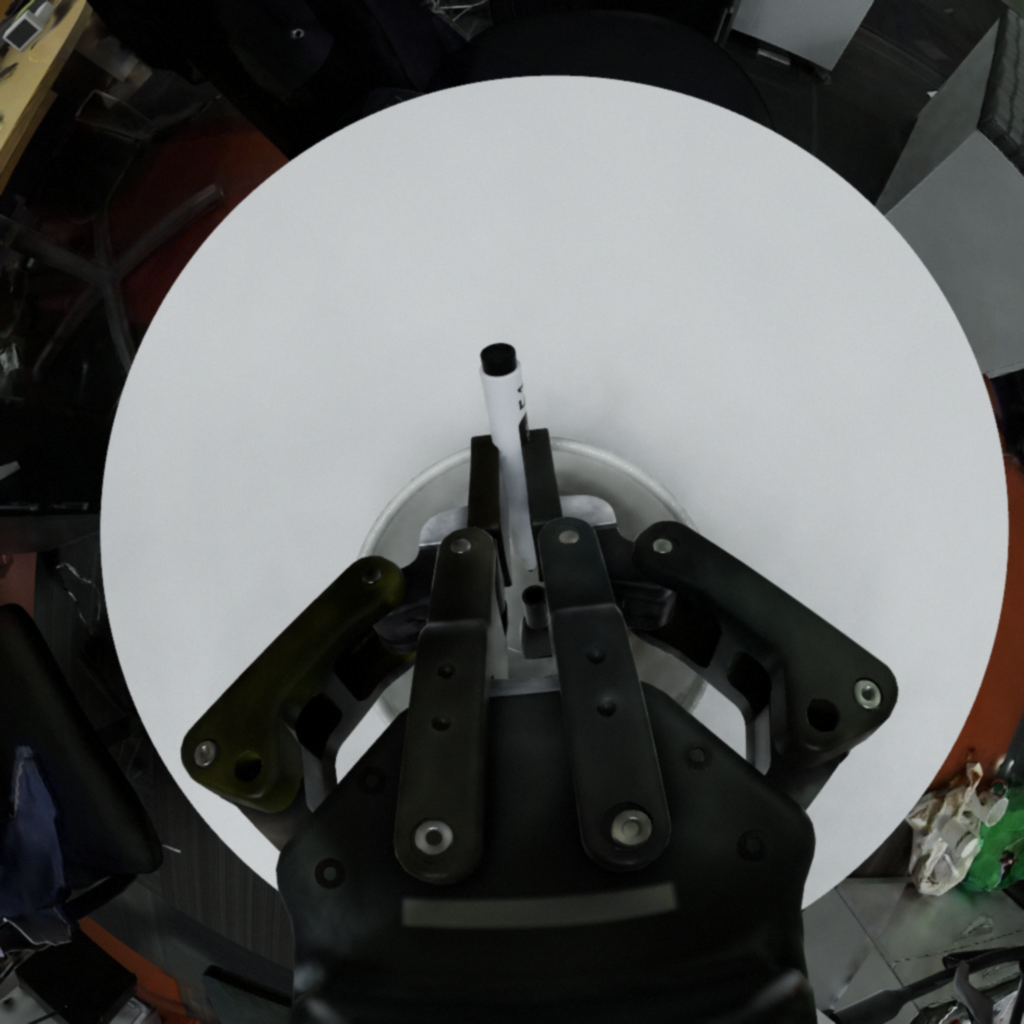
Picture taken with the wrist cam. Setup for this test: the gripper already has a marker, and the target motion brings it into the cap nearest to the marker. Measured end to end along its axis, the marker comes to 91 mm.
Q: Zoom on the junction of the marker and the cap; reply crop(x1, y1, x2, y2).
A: crop(460, 510, 610, 660)
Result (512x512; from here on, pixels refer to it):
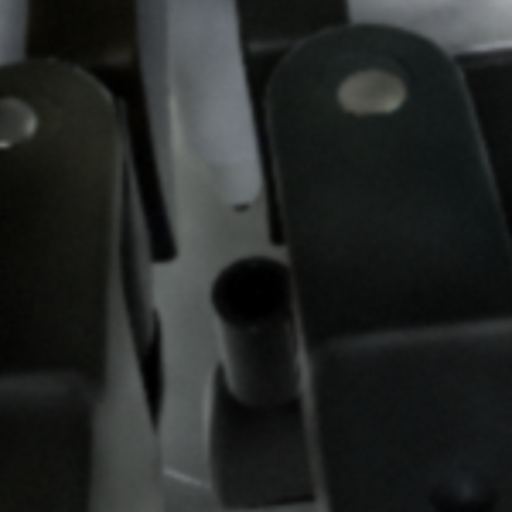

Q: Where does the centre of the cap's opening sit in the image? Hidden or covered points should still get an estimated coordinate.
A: (255, 291)

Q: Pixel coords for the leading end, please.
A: (242, 210)

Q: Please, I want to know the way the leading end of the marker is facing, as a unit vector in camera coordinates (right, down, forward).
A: [0.11, 0.64, 0.76]

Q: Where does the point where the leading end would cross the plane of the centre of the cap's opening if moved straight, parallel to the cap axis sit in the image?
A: (256, 304)

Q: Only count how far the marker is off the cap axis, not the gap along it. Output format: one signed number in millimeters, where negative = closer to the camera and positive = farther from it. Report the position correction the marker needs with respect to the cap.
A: 1.7

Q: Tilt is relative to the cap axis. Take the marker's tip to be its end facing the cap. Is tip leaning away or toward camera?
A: away

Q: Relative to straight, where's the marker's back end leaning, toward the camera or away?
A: It's leaning toward the camera.
